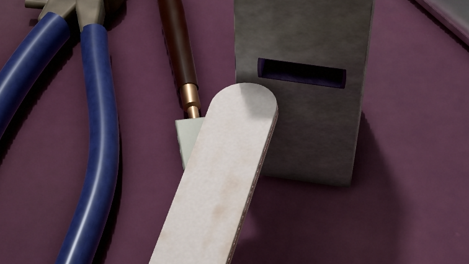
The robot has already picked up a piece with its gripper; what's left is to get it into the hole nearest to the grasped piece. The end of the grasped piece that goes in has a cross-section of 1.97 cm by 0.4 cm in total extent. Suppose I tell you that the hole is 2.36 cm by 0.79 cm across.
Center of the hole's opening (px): (301, 73)
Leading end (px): (252, 87)
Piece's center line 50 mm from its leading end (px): (202, 225)
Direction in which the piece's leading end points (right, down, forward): [0.25, -0.73, 0.64]
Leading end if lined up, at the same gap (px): (300, 80)
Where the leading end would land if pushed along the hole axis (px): (253, 80)
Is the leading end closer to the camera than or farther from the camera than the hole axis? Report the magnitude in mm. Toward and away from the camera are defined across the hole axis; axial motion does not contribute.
Farther, 7.7 mm
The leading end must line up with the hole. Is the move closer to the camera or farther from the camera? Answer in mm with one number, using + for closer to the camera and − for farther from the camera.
7.7
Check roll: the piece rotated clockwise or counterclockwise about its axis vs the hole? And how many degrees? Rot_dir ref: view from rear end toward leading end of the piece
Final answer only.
Counterclockwise, 8°
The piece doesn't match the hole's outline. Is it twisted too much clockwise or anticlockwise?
anticlockwise
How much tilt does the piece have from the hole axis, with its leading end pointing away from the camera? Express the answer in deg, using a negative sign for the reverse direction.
1
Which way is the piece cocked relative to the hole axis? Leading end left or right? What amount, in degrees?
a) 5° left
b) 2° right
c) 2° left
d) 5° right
d
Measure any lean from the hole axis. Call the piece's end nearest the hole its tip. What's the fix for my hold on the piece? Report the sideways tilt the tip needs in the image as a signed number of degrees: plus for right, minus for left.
-5°
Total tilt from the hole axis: 5°
